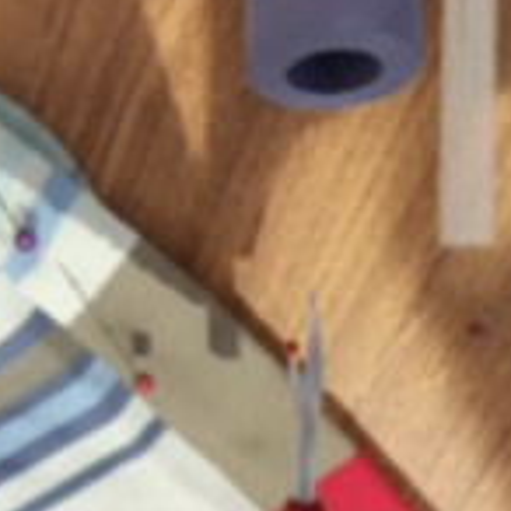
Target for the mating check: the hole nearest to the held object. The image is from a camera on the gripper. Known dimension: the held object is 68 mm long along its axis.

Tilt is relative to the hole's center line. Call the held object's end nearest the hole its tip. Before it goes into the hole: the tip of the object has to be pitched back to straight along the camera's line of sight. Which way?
Away from the lens

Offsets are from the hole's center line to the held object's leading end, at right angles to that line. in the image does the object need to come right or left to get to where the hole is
right

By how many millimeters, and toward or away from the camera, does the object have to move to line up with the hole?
2 mm toward the camera.

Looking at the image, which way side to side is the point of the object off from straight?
Right

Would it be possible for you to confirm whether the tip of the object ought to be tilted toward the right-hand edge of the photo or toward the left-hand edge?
It ought to be tilted toward the left-hand edge.
